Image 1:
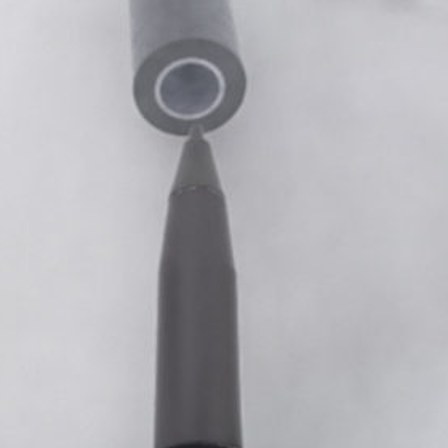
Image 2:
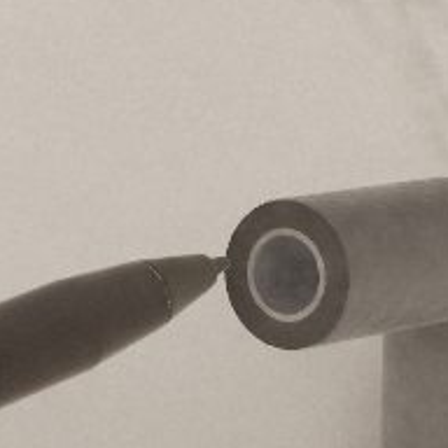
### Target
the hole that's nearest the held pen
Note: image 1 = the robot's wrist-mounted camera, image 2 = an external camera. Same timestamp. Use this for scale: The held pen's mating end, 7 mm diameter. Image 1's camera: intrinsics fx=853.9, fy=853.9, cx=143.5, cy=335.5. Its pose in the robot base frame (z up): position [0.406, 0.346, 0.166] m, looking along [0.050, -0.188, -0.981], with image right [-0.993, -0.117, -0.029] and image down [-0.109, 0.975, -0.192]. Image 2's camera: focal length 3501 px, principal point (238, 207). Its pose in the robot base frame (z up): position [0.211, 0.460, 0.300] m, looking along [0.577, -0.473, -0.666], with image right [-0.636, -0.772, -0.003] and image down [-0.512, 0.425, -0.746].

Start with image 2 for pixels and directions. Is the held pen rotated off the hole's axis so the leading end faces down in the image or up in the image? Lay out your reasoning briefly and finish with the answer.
Leading end at (228, 260)
30 mm back along its center line: (8, 352)
If it were straight, that would be at (42, 290)
The difference has a component of 55.9 px down in the image
At about 10.85 px/mm, that's 55.9 / 10.85 = 5.2 mm
Its rear end leans asin(5.2 / 30) = 10° that way, so its leading end points up in the image
So: up

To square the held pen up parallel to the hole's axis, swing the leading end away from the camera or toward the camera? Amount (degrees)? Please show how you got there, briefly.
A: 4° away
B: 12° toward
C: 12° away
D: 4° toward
Leading end at (228, 260)
30 mm back along its center line: (8, 352)
If it were straight, that would be at (42, 290)
The difference has a component of 50.9 px away from the camera
At about 8.49 px/mm, that's 50.9 / 8.49 = 6.0 mm
Its rear end leans asin(6.0 / 30) = 12° that way, so its leading end points toward the camera
So: C

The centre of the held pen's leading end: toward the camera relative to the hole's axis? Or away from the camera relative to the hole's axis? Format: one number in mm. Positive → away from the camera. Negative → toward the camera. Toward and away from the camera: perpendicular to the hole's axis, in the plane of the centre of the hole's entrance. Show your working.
Image 2: leading end at (228, 260), hole at (286, 274)
Image 1: leading end at (196, 124), hole at (189, 89)
Let g be the gap along the axis, d the offset away from image 2's camera, and s the offset downward in image 2
s ≈ -2.3 mm
In image 2 it looks 5.3 mm out along the axis: 0.56 g + 0.83 d = 5.3
In image 1 it looks 0.3 mm across the axis (right is positive): -0.88 d + 0.47 s = 0.3
Solving: g = 11.8 mm, d = -1.6 mm
So: -1.6

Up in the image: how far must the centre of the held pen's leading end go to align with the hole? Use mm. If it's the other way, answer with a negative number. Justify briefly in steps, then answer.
Leading end at (228, 260), hole at (286, 274)
Gap along the axis ≈ 11.8 mm
Pushed straight in, it lands at (295, 250)
Its miss has a component of 23.0 px up in the image
Scale that way ≈ 9.86 px/mm
Offset = 23.0 / 9.86 = 2.3 mm
So: -2.3
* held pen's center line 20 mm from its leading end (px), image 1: (197, 263)
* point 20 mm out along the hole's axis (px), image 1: (201, 184)
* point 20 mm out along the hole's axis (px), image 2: (171, 294)
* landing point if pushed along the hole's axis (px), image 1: (189, 71)
